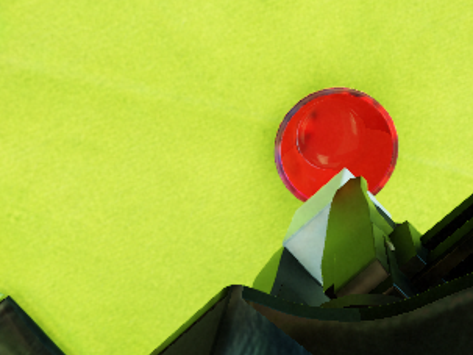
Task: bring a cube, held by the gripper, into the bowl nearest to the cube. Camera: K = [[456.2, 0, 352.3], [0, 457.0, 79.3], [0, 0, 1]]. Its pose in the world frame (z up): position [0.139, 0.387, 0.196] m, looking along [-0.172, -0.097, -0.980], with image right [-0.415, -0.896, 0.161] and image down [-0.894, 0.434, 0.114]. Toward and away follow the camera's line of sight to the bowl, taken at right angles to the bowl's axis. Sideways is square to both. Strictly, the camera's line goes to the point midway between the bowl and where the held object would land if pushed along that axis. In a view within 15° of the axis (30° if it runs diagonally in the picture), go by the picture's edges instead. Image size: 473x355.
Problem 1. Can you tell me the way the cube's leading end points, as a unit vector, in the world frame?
[-0.06, -0.22, -0.97]

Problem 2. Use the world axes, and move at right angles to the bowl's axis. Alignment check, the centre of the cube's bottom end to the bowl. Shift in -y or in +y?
-y

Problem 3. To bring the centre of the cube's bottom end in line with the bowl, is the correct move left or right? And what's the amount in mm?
right, 7 mm

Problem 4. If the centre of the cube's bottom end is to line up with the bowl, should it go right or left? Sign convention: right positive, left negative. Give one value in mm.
7

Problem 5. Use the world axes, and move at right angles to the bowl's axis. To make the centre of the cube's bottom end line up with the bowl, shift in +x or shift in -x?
+x

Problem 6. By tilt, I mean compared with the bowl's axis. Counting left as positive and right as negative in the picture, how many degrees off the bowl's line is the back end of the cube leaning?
12.8°

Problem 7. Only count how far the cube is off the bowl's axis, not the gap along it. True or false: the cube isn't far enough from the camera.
False

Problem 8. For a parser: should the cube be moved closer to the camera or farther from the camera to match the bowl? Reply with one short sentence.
It should be moved closer to the camera.
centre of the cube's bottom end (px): [343, 212]
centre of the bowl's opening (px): [338, 150]
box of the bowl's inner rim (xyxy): [280, 94, 392, 204]
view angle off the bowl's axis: 17.0°
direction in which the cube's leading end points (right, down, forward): [0.06, -0.15, 0.99]
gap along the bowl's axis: 16 mm
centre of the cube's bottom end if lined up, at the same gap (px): [344, 162]
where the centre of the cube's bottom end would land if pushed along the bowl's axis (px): [337, 195]
